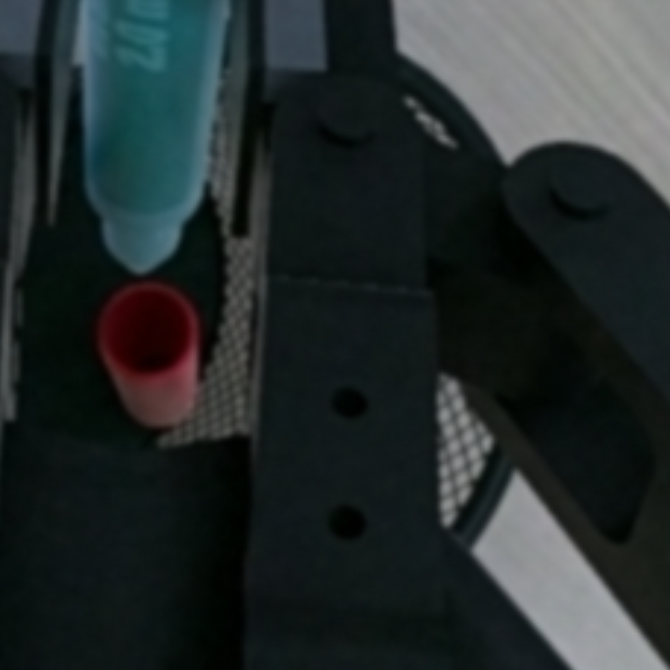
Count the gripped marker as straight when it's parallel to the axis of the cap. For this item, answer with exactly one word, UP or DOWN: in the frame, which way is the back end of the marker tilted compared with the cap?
UP

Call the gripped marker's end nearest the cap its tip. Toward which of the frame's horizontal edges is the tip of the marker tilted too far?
Toward the bottom edge

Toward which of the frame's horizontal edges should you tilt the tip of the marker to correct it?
Toward the top edge

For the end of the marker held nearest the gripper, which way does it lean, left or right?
right

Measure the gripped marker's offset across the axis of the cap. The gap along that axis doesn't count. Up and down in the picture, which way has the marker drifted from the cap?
Up
